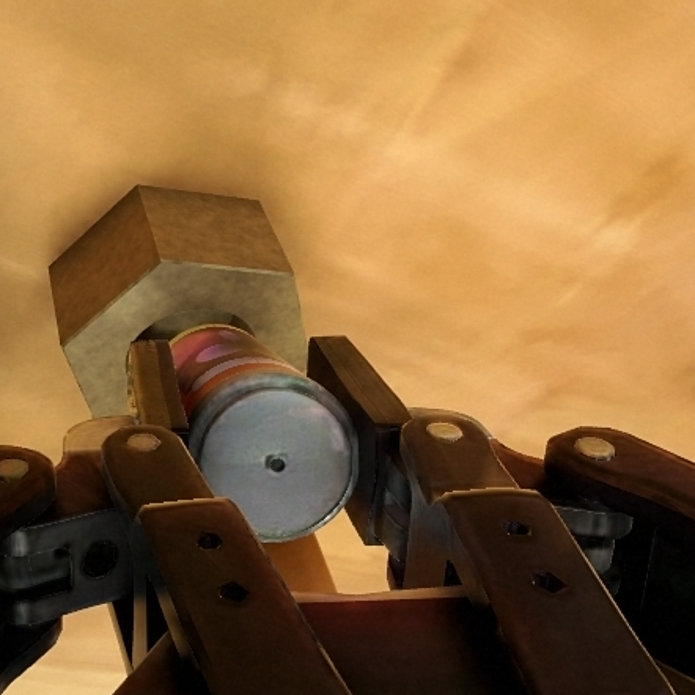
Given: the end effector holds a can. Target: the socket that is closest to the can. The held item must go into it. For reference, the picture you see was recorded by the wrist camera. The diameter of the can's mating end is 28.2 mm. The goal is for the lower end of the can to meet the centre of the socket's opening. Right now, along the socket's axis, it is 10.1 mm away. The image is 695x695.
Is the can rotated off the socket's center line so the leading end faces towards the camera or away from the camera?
away
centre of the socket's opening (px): [191, 357]
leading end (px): [213, 384]
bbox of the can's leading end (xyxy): [150, 323, 275, 444]
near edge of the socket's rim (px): [176, 311]
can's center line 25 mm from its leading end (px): [232, 414]
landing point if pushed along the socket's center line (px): [202, 351]
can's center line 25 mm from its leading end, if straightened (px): [243, 475]
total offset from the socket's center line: 3.0 mm
